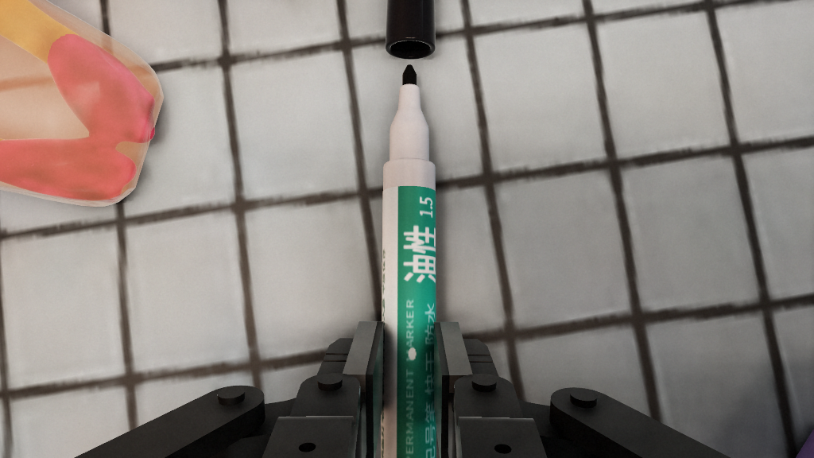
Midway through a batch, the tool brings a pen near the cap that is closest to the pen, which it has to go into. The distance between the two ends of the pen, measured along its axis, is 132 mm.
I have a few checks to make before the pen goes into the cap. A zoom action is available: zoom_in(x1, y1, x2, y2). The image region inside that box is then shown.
zoom_in(310, 30, 460, 180)
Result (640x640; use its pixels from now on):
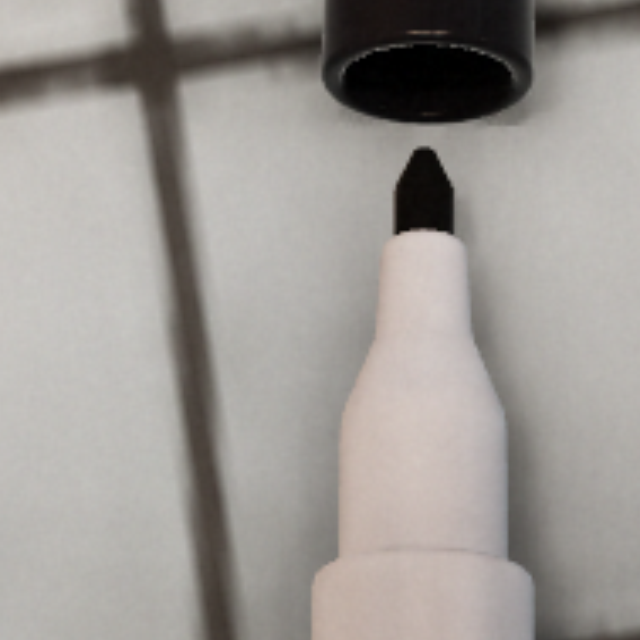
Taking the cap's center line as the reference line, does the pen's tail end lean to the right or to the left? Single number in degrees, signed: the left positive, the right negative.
0
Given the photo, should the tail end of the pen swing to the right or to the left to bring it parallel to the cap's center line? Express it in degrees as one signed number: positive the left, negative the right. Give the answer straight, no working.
0
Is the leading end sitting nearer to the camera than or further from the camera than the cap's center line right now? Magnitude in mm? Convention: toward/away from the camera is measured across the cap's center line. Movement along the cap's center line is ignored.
Further, 2.7 mm
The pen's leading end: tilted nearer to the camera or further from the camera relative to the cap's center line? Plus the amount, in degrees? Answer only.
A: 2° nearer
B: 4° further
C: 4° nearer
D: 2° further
B
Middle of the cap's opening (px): (427, 84)
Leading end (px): (424, 152)
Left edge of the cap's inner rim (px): (342, 83)
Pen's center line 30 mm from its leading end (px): (423, 559)
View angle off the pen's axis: 64°
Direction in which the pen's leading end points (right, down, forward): [0.00, -0.98, 0.17]
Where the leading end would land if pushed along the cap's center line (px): (424, 100)
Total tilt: 4°
